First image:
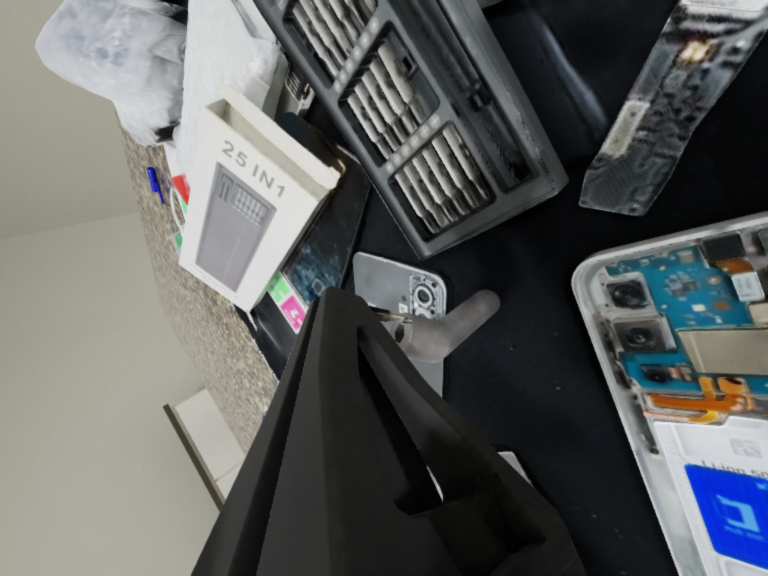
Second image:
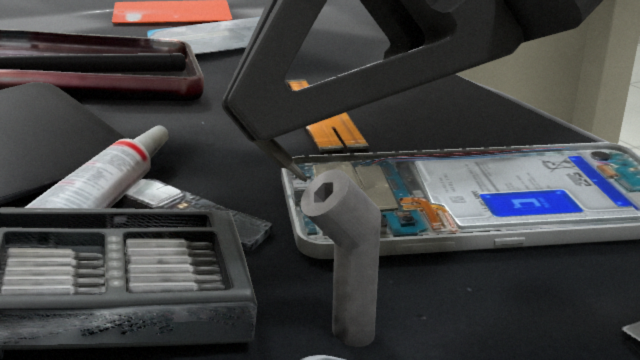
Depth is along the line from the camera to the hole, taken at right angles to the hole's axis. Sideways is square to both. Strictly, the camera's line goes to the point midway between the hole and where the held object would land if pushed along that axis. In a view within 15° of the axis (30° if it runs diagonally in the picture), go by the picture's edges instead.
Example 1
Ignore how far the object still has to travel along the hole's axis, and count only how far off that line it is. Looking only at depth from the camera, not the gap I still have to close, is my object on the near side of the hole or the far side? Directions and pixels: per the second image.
It's on the far side.

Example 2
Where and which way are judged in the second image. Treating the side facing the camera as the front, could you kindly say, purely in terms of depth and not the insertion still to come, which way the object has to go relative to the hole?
Toward the front

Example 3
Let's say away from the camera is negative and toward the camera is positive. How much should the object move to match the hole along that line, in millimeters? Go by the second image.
+9.5 mm

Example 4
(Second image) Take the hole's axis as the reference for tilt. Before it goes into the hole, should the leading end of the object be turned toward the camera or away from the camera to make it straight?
toward

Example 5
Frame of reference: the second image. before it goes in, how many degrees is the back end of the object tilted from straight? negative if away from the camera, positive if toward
+4°
